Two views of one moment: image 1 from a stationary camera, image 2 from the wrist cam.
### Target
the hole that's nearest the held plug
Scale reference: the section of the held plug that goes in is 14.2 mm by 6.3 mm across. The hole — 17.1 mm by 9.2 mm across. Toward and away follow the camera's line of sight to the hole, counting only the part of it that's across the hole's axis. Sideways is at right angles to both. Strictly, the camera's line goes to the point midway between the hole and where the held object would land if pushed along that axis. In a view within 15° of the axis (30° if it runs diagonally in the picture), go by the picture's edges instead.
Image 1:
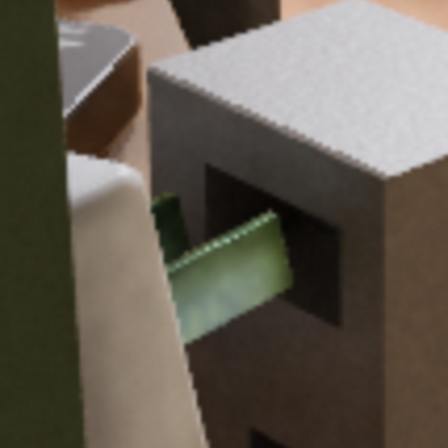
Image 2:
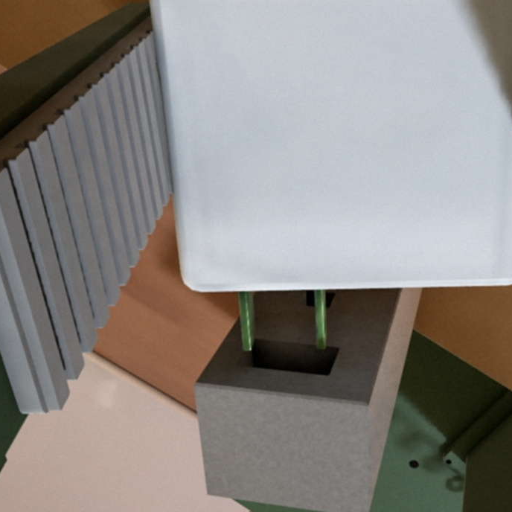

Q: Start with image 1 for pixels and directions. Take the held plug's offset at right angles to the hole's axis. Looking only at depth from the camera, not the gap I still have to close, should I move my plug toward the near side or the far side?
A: Toward the far side.
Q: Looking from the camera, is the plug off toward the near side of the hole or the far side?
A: Near side
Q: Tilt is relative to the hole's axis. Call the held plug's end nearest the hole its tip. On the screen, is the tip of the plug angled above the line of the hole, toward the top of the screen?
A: Yes
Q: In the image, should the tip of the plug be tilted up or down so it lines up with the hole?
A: down
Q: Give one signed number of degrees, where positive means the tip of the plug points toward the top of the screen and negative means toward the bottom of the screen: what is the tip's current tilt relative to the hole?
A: 5
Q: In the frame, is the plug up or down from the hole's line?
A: It's up from the line in the frame.
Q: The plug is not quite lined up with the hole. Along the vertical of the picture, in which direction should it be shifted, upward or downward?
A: Downward
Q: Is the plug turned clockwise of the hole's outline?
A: No.
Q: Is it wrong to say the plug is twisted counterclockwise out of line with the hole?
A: No
